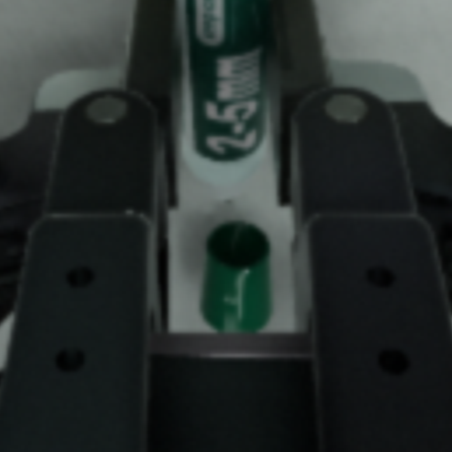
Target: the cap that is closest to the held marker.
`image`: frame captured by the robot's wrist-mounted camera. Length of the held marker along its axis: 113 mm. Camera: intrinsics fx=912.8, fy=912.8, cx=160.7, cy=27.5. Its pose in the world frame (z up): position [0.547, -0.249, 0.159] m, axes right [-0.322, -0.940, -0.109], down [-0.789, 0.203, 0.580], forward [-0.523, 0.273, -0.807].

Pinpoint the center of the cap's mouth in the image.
(238, 244)

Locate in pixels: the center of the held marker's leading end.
(227, 194)

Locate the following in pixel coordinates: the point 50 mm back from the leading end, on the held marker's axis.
(228, 75)

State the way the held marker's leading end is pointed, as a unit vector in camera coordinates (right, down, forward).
[0.06, 0.59, 0.81]

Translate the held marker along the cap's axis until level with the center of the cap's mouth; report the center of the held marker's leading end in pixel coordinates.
(226, 244)

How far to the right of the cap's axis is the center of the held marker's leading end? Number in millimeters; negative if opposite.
-2.7

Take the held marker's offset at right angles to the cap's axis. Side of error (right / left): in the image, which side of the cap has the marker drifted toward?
Left

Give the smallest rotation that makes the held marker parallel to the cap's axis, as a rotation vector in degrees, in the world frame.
[5, 18, 0]

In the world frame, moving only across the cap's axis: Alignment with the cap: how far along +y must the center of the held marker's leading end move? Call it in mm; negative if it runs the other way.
-2.6

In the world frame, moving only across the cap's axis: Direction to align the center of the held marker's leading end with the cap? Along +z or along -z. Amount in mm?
-z, 0.2 mm

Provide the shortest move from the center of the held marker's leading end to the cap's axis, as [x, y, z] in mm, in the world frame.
[-0.8, -2.6, -0.2]

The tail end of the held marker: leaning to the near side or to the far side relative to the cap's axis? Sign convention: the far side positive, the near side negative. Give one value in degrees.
-18

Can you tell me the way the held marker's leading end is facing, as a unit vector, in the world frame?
[-0.90, 0.29, -0.32]
